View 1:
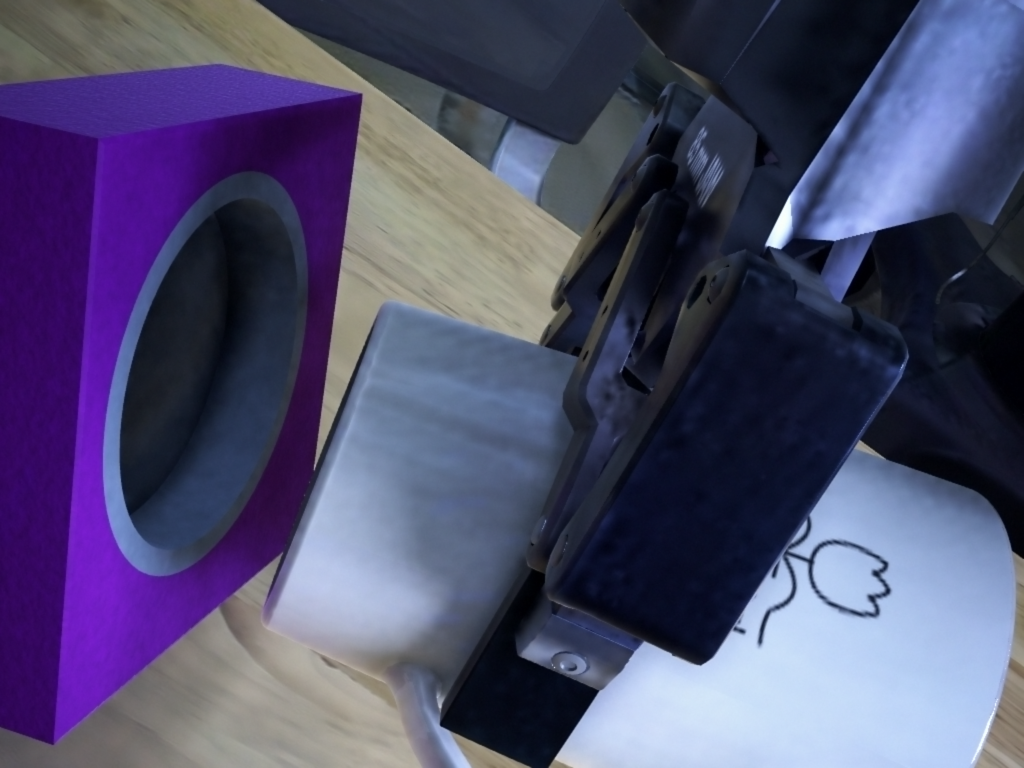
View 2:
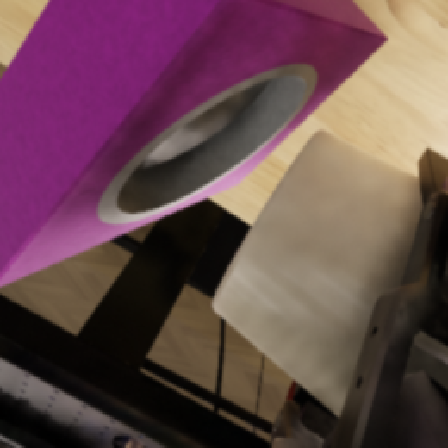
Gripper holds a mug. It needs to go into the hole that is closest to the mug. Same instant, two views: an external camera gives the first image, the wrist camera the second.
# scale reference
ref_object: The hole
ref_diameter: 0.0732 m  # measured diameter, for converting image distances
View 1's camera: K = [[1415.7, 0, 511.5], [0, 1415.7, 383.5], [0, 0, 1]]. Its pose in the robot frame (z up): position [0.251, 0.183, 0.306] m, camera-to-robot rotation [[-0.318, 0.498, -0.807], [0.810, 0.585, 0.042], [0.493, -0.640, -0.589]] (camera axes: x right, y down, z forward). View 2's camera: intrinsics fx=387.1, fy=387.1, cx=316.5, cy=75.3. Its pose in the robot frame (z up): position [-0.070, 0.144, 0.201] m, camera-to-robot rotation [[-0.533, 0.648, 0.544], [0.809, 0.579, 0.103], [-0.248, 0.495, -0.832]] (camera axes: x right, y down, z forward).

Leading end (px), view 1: [321, 458]
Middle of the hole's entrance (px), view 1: [218, 375]
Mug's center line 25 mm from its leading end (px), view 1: [439, 503]
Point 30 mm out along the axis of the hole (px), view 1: [354, 411]
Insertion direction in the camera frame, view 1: [-0.94, -0.24, 0.22]
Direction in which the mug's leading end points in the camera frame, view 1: [-0.92, -0.36, -0.12]
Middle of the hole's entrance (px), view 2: [223, 145]
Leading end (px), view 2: [270, 210]
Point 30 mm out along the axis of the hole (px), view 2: [273, 217]
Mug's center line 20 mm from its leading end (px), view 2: [318, 241]
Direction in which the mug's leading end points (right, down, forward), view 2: [-0.86, -0.50, 0.14]
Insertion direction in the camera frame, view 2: [-0.61, -0.74, 0.28]
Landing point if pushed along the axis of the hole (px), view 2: [229, 151]
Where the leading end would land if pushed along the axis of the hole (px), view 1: [199, 425]
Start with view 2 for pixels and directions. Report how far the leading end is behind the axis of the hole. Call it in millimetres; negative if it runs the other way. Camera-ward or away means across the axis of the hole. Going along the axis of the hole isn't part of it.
11
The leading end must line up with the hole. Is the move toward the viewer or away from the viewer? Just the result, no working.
Toward
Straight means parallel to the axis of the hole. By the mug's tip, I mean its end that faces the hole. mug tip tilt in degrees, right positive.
-21
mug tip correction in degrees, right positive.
21
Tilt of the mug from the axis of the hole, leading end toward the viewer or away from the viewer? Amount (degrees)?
Toward, 1°
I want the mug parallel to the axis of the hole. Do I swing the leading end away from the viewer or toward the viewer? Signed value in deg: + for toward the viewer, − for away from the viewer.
-1
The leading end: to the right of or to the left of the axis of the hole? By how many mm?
Right, 1 mm
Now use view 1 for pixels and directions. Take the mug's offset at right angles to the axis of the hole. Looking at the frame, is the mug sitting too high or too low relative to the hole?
Too low
